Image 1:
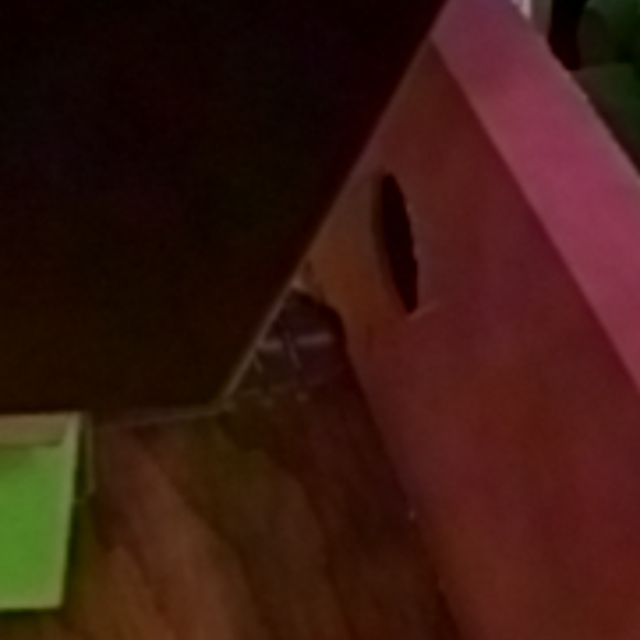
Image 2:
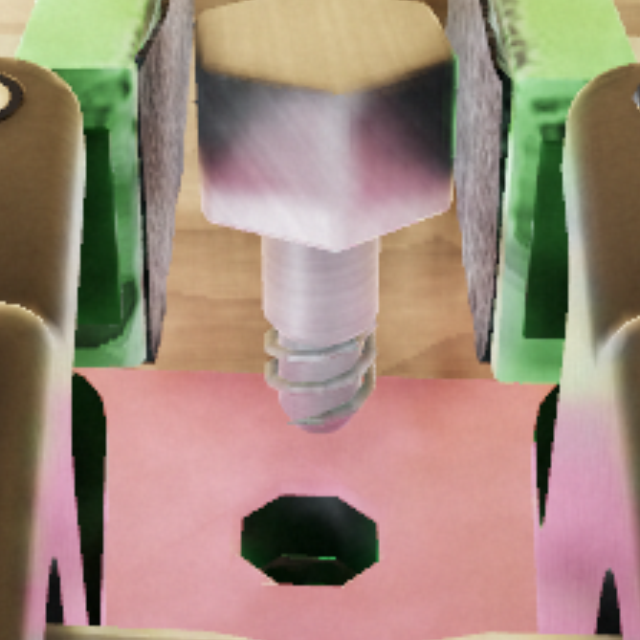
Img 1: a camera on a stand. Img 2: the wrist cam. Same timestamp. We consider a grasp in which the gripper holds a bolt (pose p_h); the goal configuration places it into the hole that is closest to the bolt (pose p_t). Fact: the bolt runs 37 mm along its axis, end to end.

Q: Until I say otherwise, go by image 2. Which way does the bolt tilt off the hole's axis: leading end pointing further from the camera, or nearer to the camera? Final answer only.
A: further
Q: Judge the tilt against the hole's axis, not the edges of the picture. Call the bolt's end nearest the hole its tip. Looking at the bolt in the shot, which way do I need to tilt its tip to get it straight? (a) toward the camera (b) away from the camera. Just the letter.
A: a
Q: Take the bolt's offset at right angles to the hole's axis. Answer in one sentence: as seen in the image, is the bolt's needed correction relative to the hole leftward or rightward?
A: Its needed correction is leftward.
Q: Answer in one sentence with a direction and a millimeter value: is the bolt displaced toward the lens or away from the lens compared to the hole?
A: It is displaced 9.9 mm away from the lens.
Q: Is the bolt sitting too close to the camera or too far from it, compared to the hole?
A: Too far
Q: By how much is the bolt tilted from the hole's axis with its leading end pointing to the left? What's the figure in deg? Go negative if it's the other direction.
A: -1
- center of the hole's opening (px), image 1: (393, 243)
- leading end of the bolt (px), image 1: (339, 337)
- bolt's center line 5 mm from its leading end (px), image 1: (283, 345)
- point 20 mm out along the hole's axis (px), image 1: (153, 283)
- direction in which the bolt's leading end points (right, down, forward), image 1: [0.99, -0.12, 0.05]
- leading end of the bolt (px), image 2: (320, 417)
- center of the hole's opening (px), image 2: (309, 531)
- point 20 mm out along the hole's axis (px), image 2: (315, 317)
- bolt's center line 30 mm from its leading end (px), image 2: (321, 110)
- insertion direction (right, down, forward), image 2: [-0.01, 0.95, 0.31]
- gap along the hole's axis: 0.0043 m
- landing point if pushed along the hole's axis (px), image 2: (318, 458)
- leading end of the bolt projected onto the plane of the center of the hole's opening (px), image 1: (388, 329)
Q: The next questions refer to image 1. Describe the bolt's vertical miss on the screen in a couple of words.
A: Too far down
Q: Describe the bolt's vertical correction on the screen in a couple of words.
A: Move it up
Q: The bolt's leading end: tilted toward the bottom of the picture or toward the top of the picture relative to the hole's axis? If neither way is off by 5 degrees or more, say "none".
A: none
